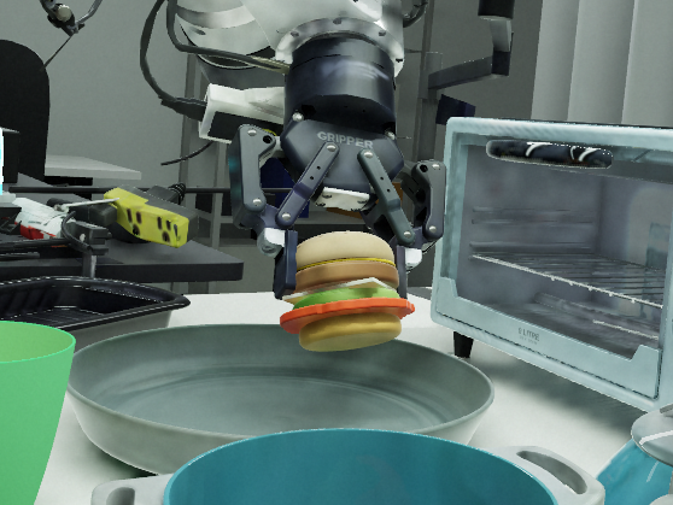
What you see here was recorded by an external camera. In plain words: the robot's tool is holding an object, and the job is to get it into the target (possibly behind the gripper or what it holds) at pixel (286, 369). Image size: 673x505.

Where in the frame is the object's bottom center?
[351, 342]
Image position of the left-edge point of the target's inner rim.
[72, 356]
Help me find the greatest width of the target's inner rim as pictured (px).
425
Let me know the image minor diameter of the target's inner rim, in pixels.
112
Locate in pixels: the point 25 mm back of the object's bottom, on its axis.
[346, 301]
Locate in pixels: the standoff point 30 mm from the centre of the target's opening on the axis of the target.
[290, 320]
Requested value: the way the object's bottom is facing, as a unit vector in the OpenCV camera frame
[0.14, 0.95, -0.29]
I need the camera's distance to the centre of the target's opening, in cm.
57.5 cm
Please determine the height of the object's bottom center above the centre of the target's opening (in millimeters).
19.8
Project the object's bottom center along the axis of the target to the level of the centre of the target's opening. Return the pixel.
[348, 375]
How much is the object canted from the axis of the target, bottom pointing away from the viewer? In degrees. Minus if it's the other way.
-23
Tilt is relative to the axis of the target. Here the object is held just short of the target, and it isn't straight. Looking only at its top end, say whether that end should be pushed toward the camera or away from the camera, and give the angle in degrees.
Toward the camera, 23°
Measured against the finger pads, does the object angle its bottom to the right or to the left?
Right
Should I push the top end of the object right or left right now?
Right
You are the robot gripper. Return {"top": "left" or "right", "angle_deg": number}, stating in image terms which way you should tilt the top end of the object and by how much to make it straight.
{"top": "right", "angle_deg": 10}
